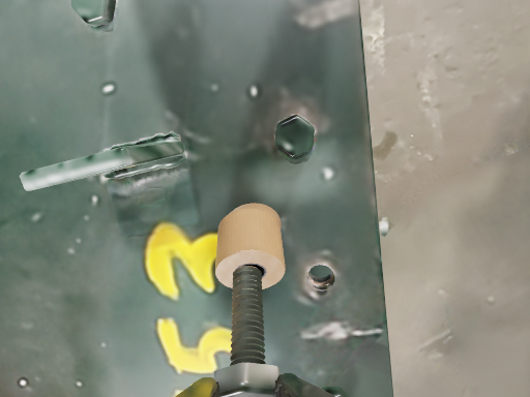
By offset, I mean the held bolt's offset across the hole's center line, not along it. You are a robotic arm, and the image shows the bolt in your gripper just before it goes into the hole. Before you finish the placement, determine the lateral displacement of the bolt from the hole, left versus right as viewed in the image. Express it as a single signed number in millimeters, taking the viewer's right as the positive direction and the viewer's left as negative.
-1.2 mm
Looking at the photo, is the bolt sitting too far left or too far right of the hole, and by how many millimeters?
Too far left, 1.2 mm
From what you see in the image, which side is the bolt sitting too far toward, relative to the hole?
The left
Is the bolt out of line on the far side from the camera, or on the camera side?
On the camera side, 17.4 mm.
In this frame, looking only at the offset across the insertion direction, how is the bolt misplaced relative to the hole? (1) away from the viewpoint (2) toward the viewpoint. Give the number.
2
